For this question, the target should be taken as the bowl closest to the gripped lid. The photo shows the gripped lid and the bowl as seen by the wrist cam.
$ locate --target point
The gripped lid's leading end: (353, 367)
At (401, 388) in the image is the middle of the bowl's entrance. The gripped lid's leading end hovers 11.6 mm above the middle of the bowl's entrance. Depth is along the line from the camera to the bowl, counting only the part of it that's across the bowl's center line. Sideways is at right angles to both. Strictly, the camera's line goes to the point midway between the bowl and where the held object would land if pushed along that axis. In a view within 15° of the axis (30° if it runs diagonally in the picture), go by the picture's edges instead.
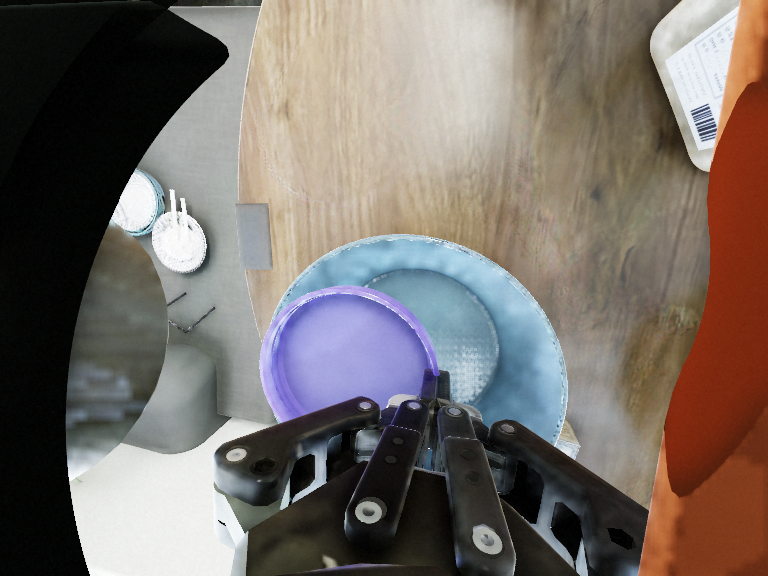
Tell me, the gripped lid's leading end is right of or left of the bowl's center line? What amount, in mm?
left, 29.4 mm

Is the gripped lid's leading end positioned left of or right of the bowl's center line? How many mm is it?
left, 29.4 mm

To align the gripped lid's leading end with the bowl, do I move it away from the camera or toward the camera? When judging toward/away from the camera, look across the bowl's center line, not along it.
away
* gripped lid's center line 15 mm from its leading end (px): (345, 379)
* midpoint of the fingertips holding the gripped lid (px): (435, 386)
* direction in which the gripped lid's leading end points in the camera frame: [0.21, -0.21, 0.96]
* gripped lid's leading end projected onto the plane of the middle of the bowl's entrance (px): (359, 358)
